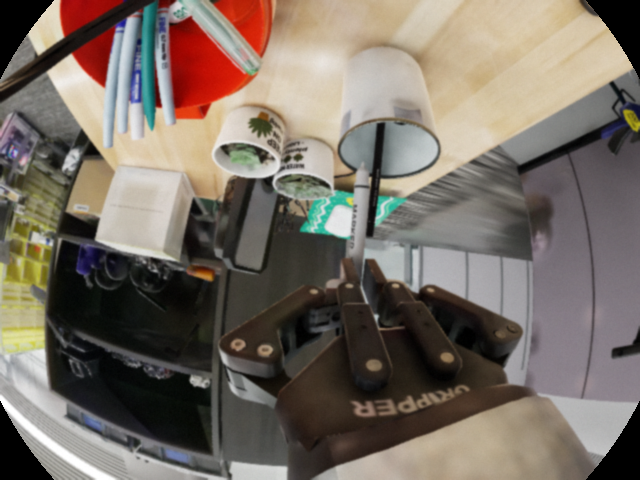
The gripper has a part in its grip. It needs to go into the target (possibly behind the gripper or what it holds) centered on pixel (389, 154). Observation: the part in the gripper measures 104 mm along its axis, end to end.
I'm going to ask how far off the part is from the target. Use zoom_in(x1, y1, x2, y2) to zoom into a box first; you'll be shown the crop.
zoom_in(250, 20, 520, 290)
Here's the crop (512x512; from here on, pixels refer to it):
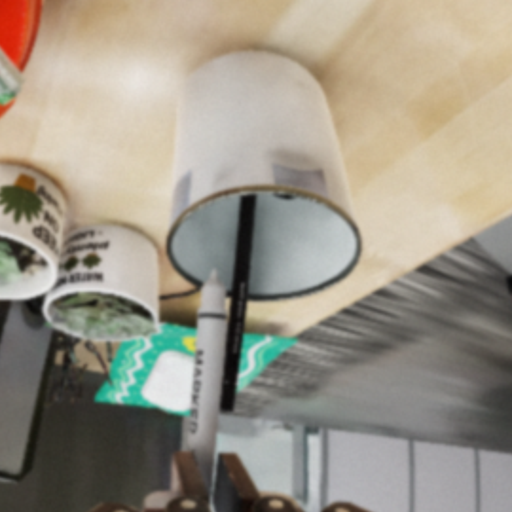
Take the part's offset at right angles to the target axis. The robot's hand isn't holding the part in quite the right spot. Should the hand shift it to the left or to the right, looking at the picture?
It should shift it to the right.
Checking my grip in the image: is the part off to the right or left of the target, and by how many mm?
Left, 19 mm
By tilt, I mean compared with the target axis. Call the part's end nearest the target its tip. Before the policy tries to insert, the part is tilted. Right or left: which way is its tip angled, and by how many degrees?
Right, 3 degrees
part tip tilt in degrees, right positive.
3
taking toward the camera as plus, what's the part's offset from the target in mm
+5 mm
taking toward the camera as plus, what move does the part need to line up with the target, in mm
-5 mm
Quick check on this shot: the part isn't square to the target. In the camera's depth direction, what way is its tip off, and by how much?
Toward the camera, 21°
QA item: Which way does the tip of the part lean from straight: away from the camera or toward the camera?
The tip leans 21° toward the camera.
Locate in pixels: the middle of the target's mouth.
(264, 255)
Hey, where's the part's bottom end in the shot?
(214, 268)
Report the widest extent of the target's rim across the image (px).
183 px
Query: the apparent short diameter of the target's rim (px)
106 px
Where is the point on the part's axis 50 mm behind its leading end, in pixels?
(206, 407)
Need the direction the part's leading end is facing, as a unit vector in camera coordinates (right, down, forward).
[0.06, -0.99, -0.12]
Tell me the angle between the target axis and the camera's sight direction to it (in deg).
56°
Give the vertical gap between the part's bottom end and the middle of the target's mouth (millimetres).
9 mm
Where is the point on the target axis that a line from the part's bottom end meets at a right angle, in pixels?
(265, 276)
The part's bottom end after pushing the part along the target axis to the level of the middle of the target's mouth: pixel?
(214, 247)
